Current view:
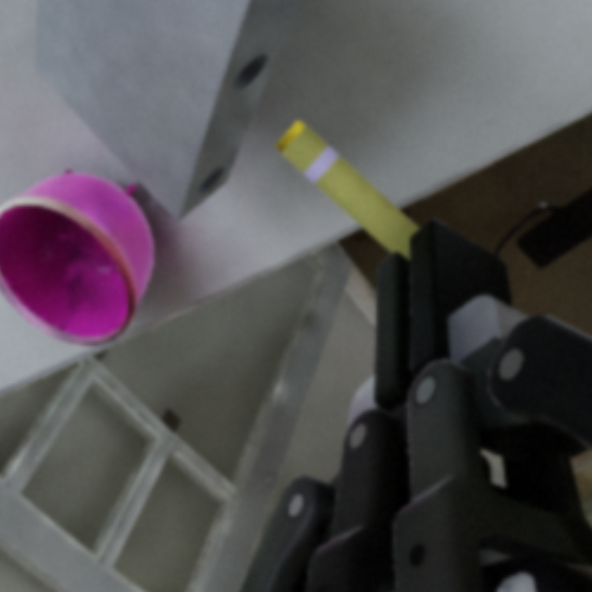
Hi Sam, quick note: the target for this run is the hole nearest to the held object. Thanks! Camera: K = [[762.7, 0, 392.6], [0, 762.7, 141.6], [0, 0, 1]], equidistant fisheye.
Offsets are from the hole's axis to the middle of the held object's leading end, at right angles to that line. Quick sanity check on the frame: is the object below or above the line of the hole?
Below
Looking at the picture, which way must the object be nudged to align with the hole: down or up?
Up
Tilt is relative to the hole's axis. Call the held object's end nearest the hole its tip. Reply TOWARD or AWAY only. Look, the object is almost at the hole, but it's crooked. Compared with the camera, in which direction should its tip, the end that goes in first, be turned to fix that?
AWAY
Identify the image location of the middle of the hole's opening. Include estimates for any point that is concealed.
(249,73)
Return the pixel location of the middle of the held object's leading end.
(286,132)
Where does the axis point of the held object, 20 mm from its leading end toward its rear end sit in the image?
(357,197)
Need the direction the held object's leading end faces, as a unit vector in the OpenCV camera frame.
[-0.73, -0.67, -0.09]
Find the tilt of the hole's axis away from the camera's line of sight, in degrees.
72.6 degrees
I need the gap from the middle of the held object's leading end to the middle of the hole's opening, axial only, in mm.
14.0 mm
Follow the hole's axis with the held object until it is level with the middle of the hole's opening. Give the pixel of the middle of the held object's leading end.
(239,87)
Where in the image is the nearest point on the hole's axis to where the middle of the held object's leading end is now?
(297,118)
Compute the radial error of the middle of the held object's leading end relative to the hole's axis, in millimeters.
4.1 mm
